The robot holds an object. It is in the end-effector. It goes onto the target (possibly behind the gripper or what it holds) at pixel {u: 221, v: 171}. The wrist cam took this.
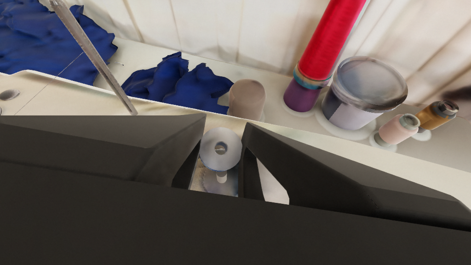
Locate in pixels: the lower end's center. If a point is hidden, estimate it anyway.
[219, 150]
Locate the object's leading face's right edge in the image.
[239, 149]
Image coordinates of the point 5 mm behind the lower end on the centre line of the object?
[220, 149]
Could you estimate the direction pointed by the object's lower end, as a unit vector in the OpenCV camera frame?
[-0.17, 0.23, 0.96]
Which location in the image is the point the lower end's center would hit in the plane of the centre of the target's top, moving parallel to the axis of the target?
[219, 155]
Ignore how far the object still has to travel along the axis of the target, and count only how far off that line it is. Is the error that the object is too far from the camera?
Yes
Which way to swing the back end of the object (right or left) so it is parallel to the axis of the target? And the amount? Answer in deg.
Left, 6°
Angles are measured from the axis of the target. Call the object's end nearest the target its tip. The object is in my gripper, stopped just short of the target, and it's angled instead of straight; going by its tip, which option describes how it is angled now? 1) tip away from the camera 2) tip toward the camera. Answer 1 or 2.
1
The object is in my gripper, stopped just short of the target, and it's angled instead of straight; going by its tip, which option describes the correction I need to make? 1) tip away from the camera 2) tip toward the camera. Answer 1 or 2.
2
